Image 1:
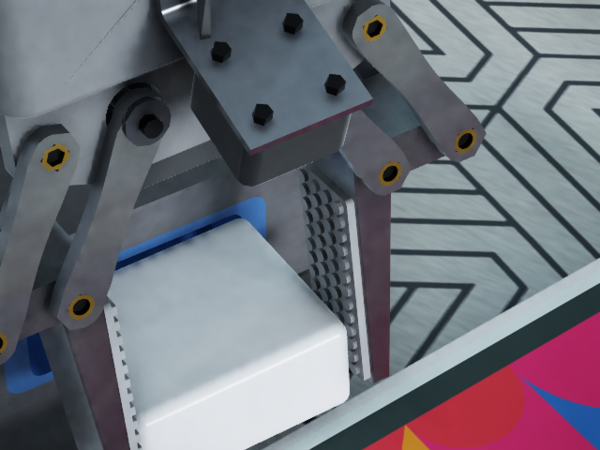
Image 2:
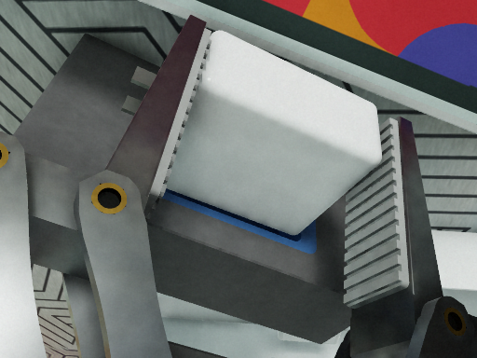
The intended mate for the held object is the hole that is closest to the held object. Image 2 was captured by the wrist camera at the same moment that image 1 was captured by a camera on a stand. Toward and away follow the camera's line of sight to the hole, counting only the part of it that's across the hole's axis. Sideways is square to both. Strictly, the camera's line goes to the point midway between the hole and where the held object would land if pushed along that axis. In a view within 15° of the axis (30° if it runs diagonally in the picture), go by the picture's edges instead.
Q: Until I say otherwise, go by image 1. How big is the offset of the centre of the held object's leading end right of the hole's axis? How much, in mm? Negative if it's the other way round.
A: 2
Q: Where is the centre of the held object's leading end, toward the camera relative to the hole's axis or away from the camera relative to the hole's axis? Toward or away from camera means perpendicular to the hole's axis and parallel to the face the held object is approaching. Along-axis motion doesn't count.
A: toward
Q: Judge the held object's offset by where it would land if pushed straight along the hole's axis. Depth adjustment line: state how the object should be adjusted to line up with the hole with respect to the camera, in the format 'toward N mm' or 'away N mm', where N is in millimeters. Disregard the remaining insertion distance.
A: away 2 mm
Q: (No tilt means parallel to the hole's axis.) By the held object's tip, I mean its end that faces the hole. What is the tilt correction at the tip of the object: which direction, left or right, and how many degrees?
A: Right, 3°
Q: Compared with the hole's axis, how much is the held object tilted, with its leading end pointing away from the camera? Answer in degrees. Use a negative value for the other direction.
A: 5
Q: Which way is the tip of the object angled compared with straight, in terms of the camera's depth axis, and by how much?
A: Away from the camera, 5°
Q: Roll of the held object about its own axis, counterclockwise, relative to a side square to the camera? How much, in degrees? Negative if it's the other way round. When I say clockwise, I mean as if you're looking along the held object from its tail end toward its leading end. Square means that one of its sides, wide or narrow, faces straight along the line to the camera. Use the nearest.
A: -23
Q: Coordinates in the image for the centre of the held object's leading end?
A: [147, 292]
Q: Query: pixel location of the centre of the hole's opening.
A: [137, 295]
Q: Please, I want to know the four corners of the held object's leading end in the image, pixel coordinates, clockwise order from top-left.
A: [38, 299], [242, 212], [248, 285], [51, 372]
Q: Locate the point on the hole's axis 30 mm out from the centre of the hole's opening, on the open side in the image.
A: [194, 374]
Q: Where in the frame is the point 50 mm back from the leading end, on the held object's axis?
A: [247, 412]
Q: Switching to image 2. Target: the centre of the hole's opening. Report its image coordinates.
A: [231, 186]
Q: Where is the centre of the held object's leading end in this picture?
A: [230, 185]
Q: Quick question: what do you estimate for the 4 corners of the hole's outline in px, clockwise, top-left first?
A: [164, 130], [300, 187], [301, 243], [146, 184]
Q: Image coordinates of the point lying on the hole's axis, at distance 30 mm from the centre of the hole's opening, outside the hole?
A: [270, 132]
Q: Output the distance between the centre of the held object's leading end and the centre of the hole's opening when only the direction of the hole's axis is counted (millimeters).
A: 2 mm
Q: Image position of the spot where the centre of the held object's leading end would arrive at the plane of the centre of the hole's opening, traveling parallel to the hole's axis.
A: [227, 189]
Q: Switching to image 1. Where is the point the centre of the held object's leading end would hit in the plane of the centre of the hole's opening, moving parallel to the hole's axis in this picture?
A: [142, 286]
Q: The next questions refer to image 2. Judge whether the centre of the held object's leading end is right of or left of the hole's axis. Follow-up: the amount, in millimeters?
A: left, 1 mm
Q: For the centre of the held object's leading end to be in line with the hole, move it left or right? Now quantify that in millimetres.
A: right, 1 mm
